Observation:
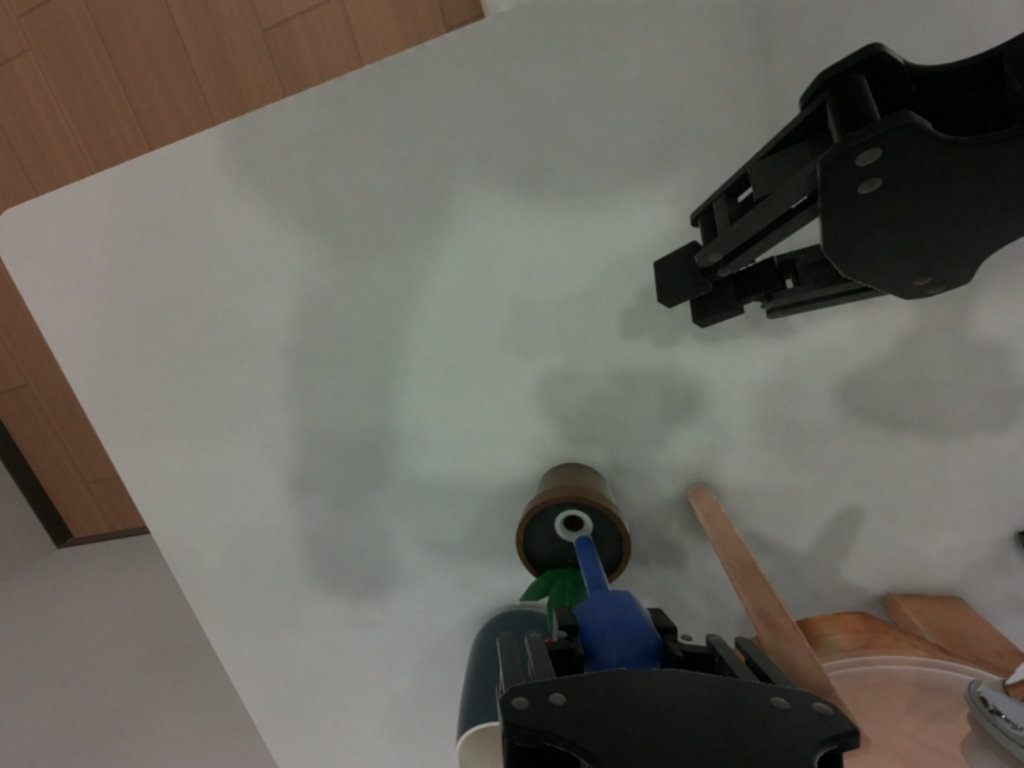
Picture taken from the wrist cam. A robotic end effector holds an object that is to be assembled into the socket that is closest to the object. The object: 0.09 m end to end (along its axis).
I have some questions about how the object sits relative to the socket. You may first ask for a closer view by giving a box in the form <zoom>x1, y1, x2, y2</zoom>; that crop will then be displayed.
<zoom>520, 510, 620, 610</zoom>
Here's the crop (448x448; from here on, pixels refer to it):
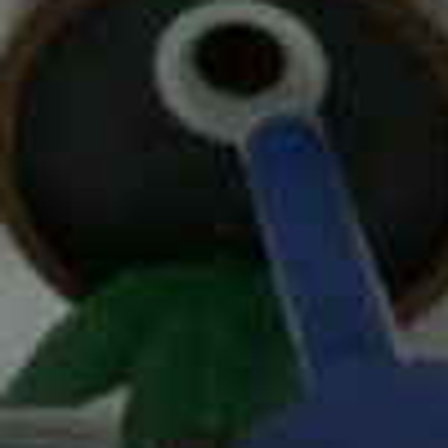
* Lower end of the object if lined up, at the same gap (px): [239, 89]
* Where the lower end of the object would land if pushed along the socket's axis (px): [275, 102]
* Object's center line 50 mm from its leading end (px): [362, 391]
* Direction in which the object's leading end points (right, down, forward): [-0.01, -0.19, 0.98]
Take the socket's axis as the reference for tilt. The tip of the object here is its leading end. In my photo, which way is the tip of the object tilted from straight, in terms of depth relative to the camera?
Away from the camera
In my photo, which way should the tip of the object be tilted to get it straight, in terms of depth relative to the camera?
Toward the camera
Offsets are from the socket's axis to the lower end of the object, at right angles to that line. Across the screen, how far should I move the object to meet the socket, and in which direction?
4.6 mm to the left
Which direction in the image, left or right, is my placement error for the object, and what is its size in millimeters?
Right, 4.6 mm
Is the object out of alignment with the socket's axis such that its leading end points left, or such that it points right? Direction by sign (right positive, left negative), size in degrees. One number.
-9.6
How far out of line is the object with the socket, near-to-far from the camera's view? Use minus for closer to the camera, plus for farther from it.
+4.3 mm
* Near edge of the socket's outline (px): [239, 21]
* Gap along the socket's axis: 3.7 mm
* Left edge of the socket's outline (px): [181, 68]
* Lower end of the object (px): [275, 120]
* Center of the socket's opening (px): [239, 72]
